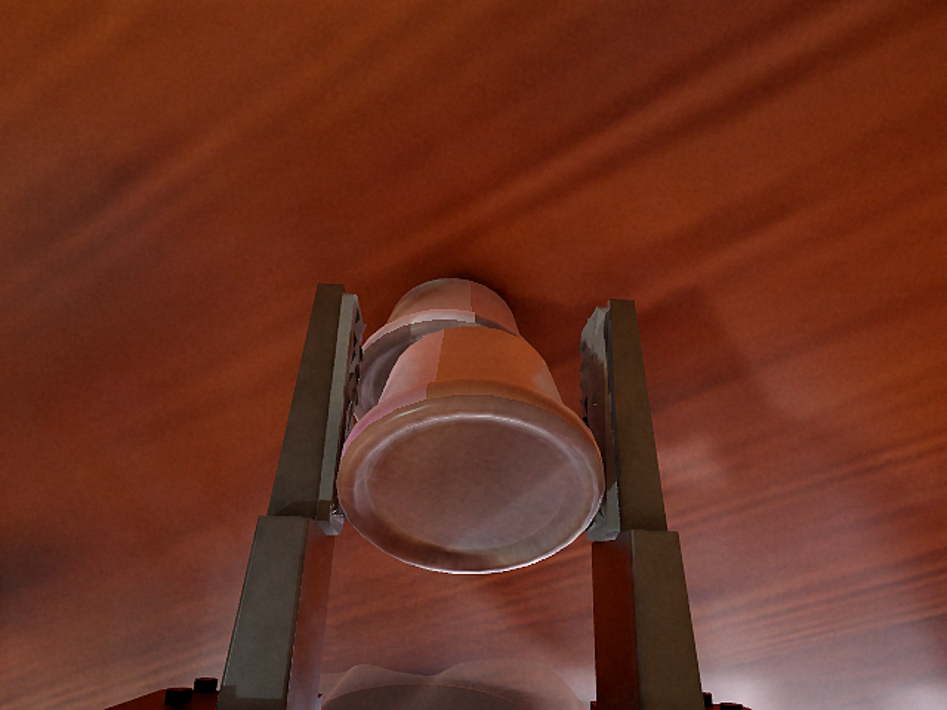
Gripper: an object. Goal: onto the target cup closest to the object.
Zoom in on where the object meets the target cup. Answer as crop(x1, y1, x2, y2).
crop(270, 140, 790, 660)
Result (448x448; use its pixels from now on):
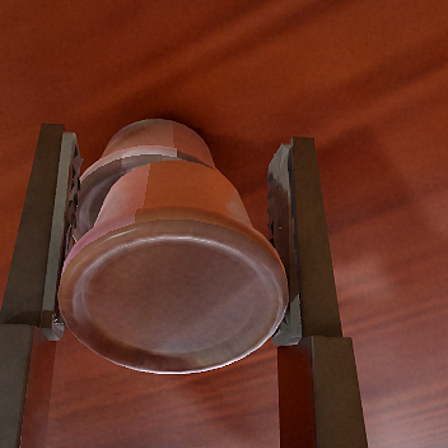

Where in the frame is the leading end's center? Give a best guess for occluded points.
[173, 214]

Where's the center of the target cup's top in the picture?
[153, 227]

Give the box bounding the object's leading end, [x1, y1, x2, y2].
[103, 157, 243, 264]

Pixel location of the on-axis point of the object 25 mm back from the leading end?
[173, 306]

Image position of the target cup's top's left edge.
[67, 223]

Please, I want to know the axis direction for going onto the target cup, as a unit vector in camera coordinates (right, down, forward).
[0.01, -0.62, 0.78]

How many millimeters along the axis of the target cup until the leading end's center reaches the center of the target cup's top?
8 mm

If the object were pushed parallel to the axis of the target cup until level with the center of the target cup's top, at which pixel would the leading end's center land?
[173, 191]

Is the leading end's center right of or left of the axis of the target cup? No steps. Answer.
Right

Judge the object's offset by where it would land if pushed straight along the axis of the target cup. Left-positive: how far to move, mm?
4 mm

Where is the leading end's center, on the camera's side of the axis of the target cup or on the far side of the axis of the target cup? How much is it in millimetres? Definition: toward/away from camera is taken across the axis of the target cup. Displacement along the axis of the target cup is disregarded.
Camera's side, 11 mm

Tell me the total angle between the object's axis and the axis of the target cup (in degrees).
1 degree
